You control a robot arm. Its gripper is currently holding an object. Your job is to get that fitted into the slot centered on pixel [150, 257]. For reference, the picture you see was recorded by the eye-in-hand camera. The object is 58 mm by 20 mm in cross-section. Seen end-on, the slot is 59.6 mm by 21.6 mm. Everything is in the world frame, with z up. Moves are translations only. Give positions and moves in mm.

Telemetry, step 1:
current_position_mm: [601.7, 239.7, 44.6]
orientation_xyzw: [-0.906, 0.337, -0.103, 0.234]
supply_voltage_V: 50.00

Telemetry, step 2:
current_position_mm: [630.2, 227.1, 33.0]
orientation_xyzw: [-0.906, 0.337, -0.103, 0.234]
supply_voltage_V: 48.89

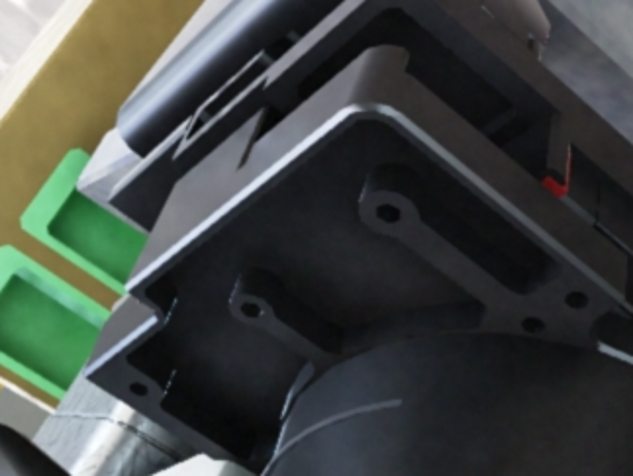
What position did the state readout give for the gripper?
[630.2, 227.1, 33.0]
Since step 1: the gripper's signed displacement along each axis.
[28.5, -12.6, -11.6]
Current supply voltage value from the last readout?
48.89 V
